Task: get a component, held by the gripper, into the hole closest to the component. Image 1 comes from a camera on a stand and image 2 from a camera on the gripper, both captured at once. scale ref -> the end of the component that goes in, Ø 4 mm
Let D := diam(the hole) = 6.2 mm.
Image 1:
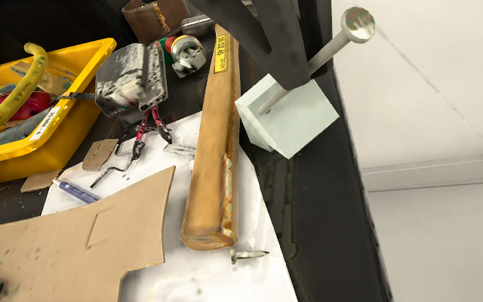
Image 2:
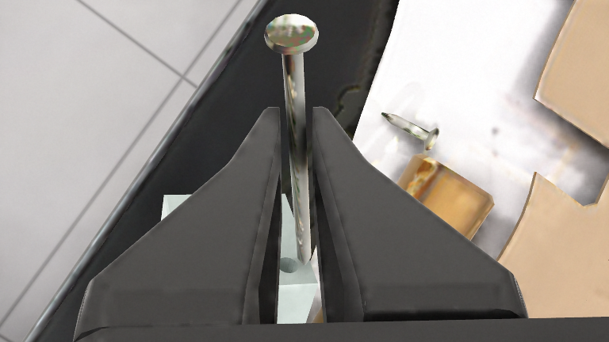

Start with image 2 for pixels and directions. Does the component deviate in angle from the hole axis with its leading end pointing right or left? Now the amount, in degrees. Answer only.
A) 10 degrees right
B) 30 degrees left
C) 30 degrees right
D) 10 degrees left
A

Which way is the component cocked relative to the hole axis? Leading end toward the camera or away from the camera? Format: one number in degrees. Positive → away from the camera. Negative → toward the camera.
19

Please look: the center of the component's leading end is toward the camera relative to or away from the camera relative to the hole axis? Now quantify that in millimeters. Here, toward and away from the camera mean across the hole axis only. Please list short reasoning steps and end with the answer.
Image 2: leading end at (304, 264), hole at (287, 265)
Image 1: leading end at (258, 114), hole at (265, 108)
Let g be the gap along the axis, d the offset away from image 2's camera, and s the offset to the right in image 2
s ≈ 4.5 mm
In image 2 it looks 1.6 mm out along the axis: 0.72 g + 0.69 d - 0.01 s = 1.6
In image 1 it looks 3.7 mm across the axis (down is positive): 0.87 d + 0.49 s = 3.7
Solving: g = 0.6 mm, d = 1.7 mm
=> away, 1.7 mm
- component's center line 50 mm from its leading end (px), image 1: (297, 78)
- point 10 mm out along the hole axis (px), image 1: (269, 110)
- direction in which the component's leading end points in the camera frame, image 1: [-0.25, 0.15, 0.96]
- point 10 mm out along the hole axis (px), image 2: (294, 239)
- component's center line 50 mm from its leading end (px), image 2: (298, 156)
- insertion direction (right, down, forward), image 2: [-0.21, 0.78, 0.59]
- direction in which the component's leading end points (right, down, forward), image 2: [0.03, 0.60, 0.80]
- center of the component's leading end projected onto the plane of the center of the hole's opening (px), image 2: (304, 265)
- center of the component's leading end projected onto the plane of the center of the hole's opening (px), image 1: (258, 113)
